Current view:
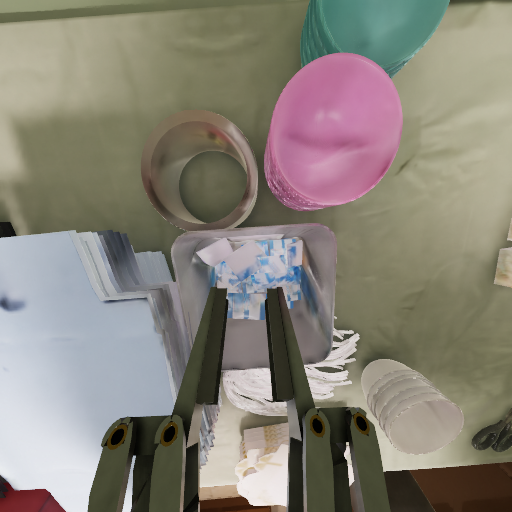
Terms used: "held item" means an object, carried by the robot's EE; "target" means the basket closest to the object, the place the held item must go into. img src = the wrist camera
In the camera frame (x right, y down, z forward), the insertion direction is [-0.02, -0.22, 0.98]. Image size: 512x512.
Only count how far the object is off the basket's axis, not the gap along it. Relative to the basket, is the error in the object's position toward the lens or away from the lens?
Toward the lens

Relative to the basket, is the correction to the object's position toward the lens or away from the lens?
Away from the lens

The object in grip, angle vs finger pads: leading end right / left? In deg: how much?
Hard to tell from this view: probably between 3° left and 37° right. A closer look or another angle would help.
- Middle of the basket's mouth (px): (258, 305)
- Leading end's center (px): (246, 305)
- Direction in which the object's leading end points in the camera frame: [-0.01, -0.10, 1.00]
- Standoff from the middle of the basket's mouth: 0.42 cm
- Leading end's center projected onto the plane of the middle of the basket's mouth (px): (246, 302)
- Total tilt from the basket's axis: 7°
